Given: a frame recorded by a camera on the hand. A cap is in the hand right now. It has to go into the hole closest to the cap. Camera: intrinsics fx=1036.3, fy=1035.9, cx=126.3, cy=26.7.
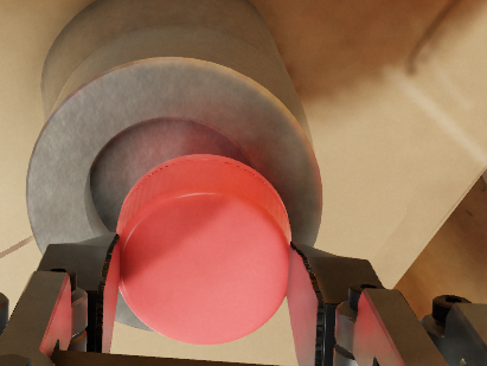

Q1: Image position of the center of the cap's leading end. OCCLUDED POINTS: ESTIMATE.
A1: [203, 232]

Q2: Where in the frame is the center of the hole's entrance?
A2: [172, 200]

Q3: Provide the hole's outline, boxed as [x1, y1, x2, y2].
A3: [84, 117, 260, 281]

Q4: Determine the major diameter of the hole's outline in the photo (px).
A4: 177 px

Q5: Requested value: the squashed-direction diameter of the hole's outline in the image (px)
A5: 163 px

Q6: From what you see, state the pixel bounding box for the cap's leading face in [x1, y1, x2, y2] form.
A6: [118, 153, 289, 308]

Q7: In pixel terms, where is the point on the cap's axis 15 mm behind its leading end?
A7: [202, 264]

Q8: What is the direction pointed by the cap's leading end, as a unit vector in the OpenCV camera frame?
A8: [0.08, -0.28, 0.96]

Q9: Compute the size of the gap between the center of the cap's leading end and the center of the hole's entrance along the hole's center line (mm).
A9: 6 mm

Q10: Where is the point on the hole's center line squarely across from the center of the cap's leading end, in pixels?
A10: [171, 210]

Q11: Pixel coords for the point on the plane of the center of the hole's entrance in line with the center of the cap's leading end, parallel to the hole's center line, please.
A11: [203, 222]

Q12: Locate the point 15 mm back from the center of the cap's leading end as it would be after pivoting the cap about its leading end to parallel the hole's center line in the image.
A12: [202, 262]

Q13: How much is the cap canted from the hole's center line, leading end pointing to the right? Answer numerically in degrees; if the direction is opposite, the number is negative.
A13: -1

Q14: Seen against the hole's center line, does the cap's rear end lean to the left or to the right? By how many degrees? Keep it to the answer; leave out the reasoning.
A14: right, 1 degree

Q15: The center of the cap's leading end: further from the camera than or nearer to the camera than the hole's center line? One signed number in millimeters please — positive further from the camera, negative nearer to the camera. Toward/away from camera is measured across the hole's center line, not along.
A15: 5

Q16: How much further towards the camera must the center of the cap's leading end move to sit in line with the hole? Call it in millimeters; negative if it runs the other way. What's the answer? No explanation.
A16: 5

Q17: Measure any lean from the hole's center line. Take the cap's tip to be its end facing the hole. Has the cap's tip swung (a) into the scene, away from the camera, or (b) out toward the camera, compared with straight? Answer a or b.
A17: b

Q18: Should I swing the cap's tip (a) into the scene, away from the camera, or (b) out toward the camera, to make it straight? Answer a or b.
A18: a
